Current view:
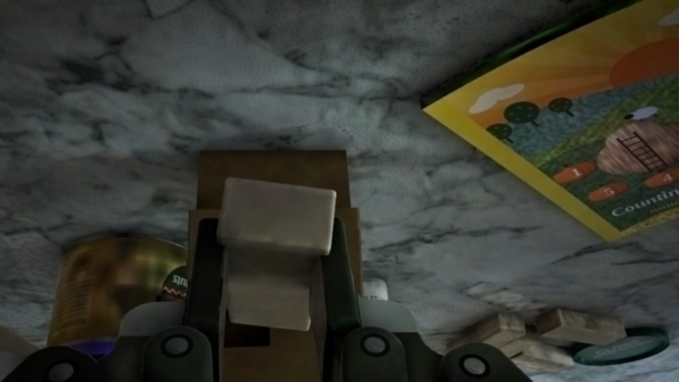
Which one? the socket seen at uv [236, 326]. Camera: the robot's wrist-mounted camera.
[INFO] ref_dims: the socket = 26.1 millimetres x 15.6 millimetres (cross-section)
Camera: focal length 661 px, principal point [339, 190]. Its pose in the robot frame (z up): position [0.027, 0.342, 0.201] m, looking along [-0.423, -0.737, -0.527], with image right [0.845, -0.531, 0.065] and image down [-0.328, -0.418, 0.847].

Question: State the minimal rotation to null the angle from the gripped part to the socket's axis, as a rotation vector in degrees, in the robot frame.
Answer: [9, -7, 1]
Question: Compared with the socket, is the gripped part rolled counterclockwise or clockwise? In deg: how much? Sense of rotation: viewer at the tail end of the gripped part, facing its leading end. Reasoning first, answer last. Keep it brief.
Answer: Across its leading end, its midline runs from [233, 300] to [310, 309]
Matched to the socket, that would run from [232, 306] to [310, 304]
So it's rolled about 8° clockwise
So: Clockwise, 8°
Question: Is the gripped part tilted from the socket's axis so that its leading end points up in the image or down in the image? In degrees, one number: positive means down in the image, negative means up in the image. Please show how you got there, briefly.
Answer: Leading end at [272, 305]
50 mm back along its center line: [275, 251]
If it were straight, that would be at [273, 289]
The difference has a component of 38.4 px up in the image
At about 3.96 px/mm, that's 38.4 / 3.96 = 9.7 mm
Its tail end leans asin(9.7 / 50) = 11° that way, so its leading end points down in the image
So: 11
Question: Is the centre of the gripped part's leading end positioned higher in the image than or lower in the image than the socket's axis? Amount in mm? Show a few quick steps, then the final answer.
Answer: Leading end at [272, 305], socket at [236, 326]
Gap along the axis ≈ 47.7 mm
Pushed straight in, it lands at [271, 314]
Its miss has a component of 11.7 px up in the image
Scale that way ≈ 2.61 px/mm
Offset = 11.7 / 2.61 = 4.5 mm
So: Higher, 4.5 mm
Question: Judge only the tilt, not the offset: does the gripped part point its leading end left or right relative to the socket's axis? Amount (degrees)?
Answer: 0°
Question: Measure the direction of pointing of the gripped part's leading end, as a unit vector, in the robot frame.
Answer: [-0.61, -0.78, -0.12]
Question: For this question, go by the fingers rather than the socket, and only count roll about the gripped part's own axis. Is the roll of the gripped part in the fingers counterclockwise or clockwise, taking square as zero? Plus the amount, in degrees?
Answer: Clockwise, 7°
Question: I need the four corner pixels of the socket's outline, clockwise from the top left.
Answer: [202, 307], [269, 305], [270, 345], [201, 348]
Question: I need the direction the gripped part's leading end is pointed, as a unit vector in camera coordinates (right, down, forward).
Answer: [-0.11, 0.43, 0.90]
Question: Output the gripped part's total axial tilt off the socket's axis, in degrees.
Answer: 11°
